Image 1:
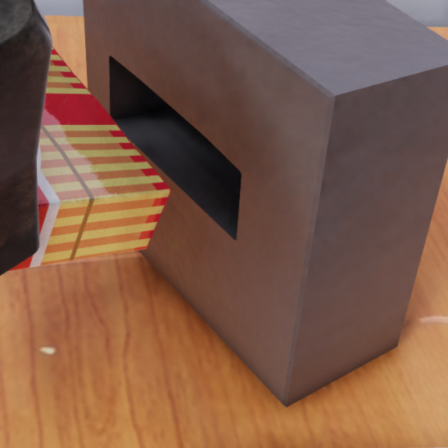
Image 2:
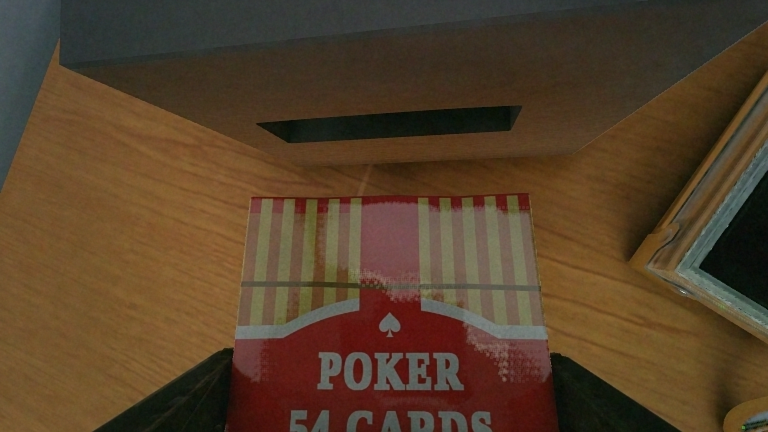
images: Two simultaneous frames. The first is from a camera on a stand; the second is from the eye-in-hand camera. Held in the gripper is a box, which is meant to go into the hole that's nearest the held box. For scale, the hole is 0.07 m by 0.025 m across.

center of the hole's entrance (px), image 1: (169, 143)
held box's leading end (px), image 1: (96, 139)
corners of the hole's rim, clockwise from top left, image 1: (108, 51), (242, 169), (236, 241), (110, 121)
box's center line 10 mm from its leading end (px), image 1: (61, 140)
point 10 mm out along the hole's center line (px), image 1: (138, 151)
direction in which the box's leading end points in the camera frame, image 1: [0.61, -0.15, 0.78]
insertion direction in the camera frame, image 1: [0.71, -0.33, 0.63]
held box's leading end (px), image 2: (389, 207)
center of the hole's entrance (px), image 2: (387, 126)
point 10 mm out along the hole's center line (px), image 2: (387, 162)
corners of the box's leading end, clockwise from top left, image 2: (247, 194), (532, 191), (507, 217), (273, 219)
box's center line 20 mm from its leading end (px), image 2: (389, 285)
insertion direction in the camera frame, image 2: [-0.01, -1.00, 0.05]
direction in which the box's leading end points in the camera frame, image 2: [0.00, -0.95, 0.30]
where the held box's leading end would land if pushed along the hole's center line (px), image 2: (387, 117)
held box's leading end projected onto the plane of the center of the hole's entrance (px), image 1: (173, 119)

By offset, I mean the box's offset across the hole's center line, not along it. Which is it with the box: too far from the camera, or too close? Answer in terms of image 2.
Too close to the camera, 9 mm.

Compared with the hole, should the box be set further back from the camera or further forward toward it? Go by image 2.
Further back

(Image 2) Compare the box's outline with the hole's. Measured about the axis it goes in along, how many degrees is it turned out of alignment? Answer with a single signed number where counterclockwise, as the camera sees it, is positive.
-8.8 degrees

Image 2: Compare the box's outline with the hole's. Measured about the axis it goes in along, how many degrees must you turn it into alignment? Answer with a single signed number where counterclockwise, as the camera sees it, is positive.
+8.8 degrees

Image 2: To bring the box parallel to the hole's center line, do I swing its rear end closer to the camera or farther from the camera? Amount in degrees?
14.7° farther

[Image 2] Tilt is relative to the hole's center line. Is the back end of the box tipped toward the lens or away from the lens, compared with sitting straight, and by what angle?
Toward the lens, 14.7°

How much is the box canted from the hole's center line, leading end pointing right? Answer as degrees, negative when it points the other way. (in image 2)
0.5
